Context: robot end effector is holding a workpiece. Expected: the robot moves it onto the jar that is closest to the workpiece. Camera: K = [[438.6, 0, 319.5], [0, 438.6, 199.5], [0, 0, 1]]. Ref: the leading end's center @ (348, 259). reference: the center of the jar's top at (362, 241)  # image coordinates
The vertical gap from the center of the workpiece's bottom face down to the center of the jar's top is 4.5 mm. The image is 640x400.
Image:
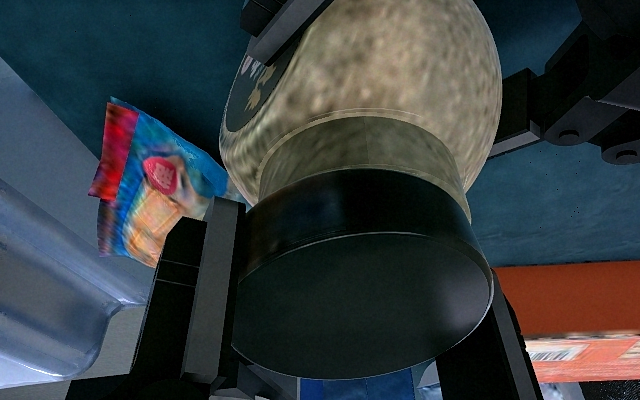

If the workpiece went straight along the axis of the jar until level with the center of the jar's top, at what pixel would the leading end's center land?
(347, 244)
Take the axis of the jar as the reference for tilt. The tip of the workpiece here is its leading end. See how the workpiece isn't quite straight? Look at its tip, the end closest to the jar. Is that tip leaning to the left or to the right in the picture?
Left
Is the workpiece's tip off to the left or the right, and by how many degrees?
The left, 5°
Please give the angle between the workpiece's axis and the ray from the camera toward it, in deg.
52
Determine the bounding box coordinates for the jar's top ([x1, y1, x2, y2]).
[254, 168, 471, 292]
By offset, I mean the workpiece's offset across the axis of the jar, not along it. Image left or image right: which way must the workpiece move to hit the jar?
Image right
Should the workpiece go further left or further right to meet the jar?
right
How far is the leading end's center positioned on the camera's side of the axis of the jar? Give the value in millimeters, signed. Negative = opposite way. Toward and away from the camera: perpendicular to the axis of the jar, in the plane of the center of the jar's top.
-1
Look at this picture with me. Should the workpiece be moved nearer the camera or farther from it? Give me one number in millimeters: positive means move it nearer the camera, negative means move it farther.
+1 mm
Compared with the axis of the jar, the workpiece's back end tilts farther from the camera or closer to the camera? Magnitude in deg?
6° closer
